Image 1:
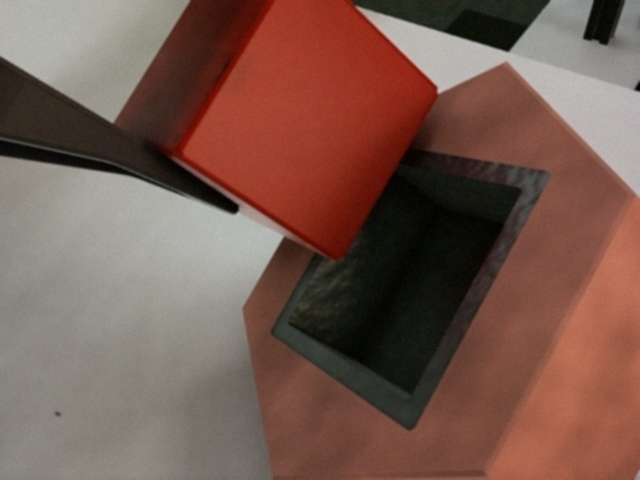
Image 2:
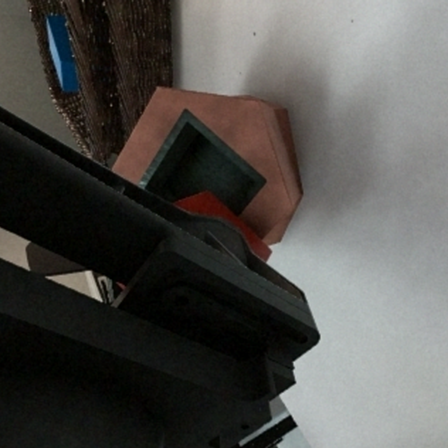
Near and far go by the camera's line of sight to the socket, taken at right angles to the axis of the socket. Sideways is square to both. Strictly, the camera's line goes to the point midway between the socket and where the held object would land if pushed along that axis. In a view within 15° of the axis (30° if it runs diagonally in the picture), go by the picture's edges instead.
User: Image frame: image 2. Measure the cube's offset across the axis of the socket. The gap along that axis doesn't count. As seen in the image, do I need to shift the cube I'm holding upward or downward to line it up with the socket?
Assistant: upward
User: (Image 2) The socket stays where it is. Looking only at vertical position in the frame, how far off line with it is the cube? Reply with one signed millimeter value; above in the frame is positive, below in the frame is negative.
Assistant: -37.6 mm
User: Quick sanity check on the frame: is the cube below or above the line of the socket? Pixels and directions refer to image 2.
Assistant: Below
